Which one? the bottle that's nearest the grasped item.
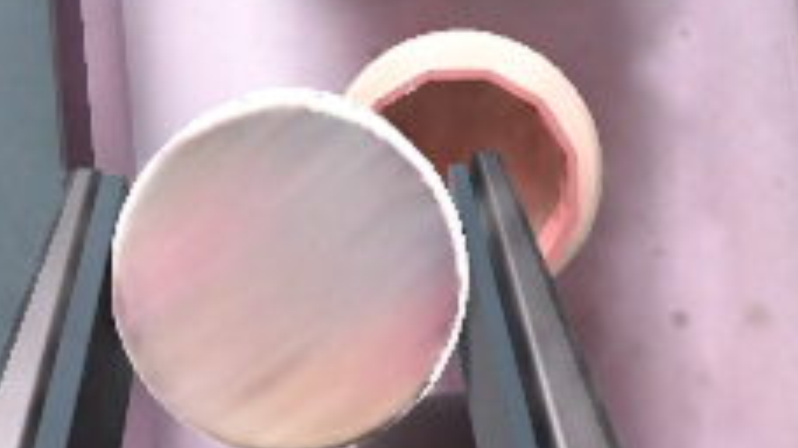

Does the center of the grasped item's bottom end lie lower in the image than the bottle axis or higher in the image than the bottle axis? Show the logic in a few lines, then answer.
Leading end at [291, 243], bottle at [460, 184]
Gap along the axis ≈ 20.4 mm
Pushed straight on, it lands at [314, 219]
Its miss has a component of 38.1 px toward the bottom of the picture
Scale that way ≈ 6.7 px/mm
Offset = 38.1 / 6.7 = 5.7 mm
=> Lower

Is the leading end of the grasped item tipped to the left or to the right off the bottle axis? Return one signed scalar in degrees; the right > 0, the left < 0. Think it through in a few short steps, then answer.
Leading end at [291, 243]
10 mm back along its center line: [289, 259]
If it were straight, that would be at [277, 257]
The difference has a component of 12.6 px to the right
At about 8.05 px/mm, that's 12.6 / 8.05 = 1.6 mm
Its tail end leans asin(1.6 / 10) = 9° that way, so its leading end points to the left
=> -9

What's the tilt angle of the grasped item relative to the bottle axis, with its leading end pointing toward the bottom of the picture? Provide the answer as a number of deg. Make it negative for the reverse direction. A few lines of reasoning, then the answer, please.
Leading end at [291, 243]
10 mm back along its center line: [289, 259]
If it were straight, that would be at [277, 257]
The difference has a component of 1.8 px toward the bottom of the picture
At about 8.32 px/mm, that's 1.8 / 8.32 = 0.2 mm
Its tail end leans asin(0.2 / 10) = 1° that way, so its leading end points toward the top of the picture
=> -1

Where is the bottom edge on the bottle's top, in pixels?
[462, 304]

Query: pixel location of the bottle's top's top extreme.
[459, 66]

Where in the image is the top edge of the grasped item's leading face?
[291, 87]

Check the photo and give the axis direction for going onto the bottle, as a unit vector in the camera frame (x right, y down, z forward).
[0.16, 0.07, 0.98]

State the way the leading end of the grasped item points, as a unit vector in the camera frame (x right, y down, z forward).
[0.00, 0.05, 1.00]
